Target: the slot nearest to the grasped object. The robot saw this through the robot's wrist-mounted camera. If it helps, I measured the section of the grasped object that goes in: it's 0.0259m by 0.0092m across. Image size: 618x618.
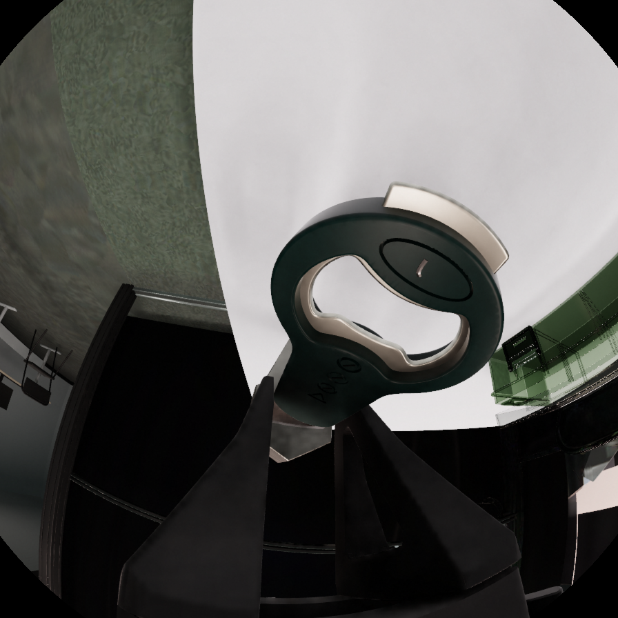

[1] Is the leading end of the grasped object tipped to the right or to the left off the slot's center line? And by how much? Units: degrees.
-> 1° right
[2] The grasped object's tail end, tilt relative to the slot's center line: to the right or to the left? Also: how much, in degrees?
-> 1° left
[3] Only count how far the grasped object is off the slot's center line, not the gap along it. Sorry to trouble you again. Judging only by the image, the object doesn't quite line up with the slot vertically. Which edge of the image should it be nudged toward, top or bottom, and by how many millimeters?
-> Top, 1.7 mm
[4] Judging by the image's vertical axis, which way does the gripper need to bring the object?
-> Up
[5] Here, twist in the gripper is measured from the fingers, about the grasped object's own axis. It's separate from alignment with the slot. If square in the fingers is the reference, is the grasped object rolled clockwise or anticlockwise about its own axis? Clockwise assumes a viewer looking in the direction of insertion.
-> clockwise
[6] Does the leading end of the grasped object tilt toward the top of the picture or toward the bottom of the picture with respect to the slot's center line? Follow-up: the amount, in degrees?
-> 1° down
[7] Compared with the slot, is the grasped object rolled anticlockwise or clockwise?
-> clockwise
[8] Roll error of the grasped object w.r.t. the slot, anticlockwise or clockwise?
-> clockwise
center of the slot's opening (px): x=293, y=414
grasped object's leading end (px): x=299, y=410
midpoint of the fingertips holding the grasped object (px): x=306, y=392
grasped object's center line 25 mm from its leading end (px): x=316, y=393
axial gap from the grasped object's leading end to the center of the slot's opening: 15.0 mm
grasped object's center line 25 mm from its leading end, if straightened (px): x=317, y=394
